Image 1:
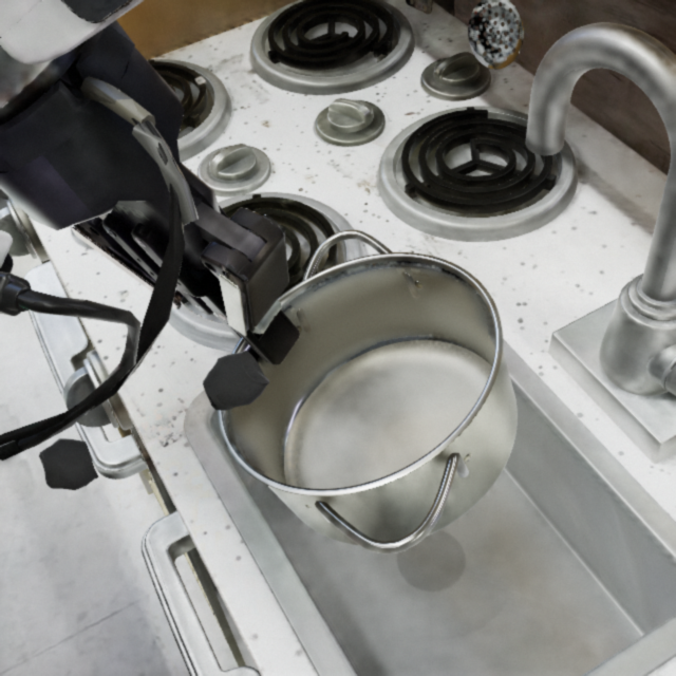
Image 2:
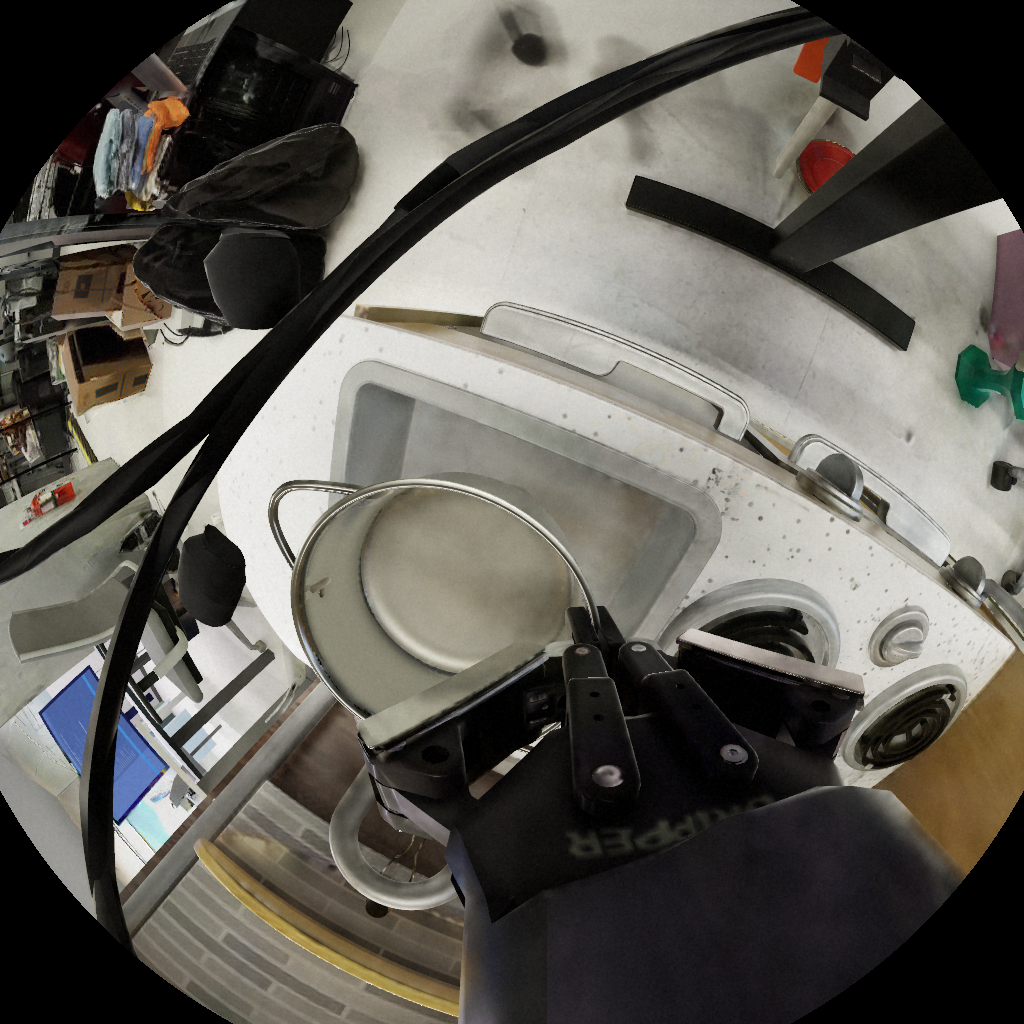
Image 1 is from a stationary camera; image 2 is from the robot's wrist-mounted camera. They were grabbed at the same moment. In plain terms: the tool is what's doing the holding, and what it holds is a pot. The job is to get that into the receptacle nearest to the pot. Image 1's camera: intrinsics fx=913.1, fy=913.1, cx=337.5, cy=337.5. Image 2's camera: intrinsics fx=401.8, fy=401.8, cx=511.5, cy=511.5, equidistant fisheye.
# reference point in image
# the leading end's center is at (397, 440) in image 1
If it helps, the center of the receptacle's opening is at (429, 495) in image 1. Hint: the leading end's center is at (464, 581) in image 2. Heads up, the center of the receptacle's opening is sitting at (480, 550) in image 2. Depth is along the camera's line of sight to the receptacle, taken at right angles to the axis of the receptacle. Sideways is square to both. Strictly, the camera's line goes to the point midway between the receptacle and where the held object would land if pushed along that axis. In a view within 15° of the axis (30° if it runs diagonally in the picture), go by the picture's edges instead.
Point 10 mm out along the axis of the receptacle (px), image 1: (429, 484)
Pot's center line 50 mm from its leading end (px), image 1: (361, 378)
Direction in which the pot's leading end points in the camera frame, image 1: [0.36, 0.63, 0.69]
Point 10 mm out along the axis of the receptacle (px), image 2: (474, 557)
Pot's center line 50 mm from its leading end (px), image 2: (439, 630)
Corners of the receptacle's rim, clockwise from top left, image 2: (357, 377), (704, 519), (591, 692), (337, 565)
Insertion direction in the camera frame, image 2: [0.32, -0.39, 0.86]
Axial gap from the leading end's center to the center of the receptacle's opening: 49 mm
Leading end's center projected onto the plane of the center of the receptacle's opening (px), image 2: (496, 540)
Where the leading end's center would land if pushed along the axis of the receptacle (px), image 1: (401, 494)
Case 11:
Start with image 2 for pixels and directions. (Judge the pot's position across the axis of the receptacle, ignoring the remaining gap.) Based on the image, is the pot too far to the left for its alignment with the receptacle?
No
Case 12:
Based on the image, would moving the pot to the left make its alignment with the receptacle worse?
No
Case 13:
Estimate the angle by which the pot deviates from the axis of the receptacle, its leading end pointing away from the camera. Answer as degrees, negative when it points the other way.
16
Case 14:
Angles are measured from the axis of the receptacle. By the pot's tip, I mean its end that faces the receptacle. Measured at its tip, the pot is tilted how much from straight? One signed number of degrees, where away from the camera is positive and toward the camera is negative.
+16°
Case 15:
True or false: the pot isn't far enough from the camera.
True
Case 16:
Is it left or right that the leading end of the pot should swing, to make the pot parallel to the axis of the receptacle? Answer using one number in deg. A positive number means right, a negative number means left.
5
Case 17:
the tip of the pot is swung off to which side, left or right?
left
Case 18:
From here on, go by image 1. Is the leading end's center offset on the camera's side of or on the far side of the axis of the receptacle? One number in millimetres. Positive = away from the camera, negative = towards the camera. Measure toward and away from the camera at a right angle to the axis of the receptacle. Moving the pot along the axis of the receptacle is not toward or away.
1
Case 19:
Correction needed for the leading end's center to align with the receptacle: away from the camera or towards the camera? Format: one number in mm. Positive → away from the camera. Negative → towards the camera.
-1
